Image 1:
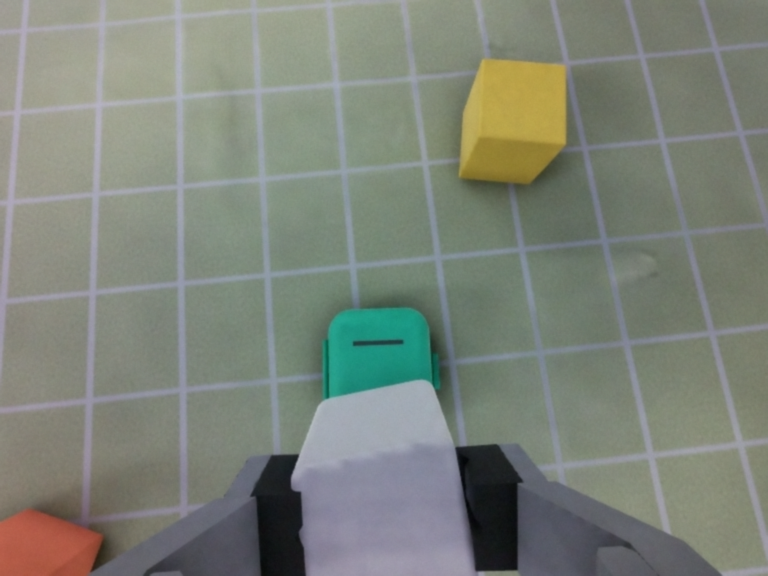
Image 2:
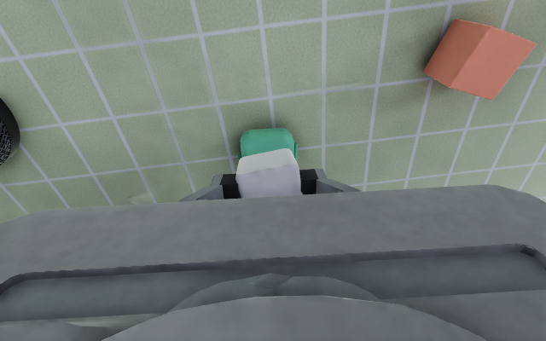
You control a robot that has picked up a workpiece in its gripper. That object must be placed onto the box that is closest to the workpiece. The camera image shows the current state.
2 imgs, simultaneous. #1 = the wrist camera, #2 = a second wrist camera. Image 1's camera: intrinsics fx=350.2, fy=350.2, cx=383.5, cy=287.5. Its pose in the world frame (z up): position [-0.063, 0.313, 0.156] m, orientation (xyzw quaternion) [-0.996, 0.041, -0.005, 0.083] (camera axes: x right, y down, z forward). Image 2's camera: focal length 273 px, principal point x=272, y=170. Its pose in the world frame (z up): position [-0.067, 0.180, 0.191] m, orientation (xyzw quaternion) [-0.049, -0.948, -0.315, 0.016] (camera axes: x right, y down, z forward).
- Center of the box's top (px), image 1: x=379, y=376
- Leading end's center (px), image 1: x=383, y=444
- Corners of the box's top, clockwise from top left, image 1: x=331, y=316, x=422, y=313, x=430, y=438, x=333, y=443
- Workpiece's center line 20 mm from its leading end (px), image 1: x=386, y=487
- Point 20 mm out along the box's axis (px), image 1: x=379, y=381
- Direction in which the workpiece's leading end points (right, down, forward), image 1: [-0.04, -0.03, 1.00]
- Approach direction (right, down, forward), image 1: [0.00, 0.17, 0.99]
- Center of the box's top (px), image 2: x=269, y=165
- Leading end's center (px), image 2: x=269, y=174
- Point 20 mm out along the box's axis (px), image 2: x=270, y=182
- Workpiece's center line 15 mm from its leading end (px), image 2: x=269, y=186
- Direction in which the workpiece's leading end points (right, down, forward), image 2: [-0.03, -0.43, 0.90]
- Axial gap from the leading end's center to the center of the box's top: 32.3 mm
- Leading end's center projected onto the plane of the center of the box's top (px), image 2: x=267, y=148
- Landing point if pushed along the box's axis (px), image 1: x=383, y=420

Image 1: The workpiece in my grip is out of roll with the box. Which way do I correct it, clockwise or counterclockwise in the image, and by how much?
Clockwise, by 9°.

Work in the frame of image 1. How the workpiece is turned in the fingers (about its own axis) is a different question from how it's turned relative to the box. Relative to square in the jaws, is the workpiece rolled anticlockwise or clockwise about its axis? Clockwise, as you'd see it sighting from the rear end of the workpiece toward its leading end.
Anticlockwise

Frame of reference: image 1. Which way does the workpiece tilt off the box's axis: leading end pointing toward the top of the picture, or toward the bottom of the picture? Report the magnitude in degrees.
11 deg up

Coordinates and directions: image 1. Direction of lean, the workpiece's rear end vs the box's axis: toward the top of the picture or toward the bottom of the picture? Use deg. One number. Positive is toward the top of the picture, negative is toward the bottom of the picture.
-11

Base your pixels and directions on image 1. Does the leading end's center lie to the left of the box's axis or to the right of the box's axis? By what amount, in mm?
1.4 mm right

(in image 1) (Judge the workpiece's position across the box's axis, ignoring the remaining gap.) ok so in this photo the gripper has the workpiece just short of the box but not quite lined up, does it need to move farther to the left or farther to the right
farther to the left

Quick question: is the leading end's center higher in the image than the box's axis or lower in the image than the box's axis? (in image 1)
Lower

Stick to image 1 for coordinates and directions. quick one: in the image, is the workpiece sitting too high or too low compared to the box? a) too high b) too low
b
